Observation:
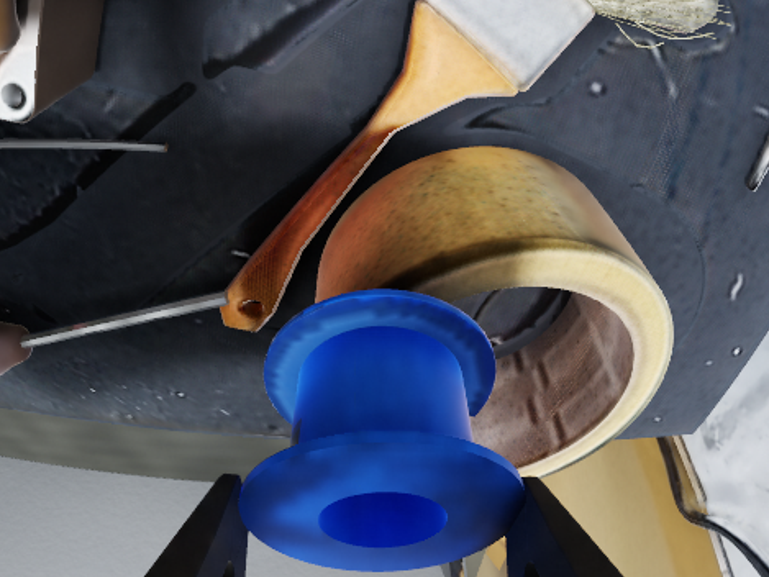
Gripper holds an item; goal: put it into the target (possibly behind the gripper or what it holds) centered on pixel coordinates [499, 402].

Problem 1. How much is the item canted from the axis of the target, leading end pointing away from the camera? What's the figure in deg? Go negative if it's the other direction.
1

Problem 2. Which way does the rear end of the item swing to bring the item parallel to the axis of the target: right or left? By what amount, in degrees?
right, 1°

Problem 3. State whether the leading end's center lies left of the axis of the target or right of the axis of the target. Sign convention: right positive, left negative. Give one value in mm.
-27.7

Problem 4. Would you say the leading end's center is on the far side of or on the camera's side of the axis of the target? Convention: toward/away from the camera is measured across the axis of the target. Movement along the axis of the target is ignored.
camera's side

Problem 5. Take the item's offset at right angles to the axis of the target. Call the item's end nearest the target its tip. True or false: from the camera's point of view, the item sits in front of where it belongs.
True

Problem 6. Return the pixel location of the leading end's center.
[380, 380]

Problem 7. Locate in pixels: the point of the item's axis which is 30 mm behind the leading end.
[383, 503]

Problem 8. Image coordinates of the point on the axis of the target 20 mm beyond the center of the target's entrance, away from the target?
[513, 463]

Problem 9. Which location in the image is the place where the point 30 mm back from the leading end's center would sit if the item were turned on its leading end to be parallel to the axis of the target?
[385, 503]

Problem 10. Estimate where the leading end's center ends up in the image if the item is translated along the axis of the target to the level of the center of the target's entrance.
[378, 341]
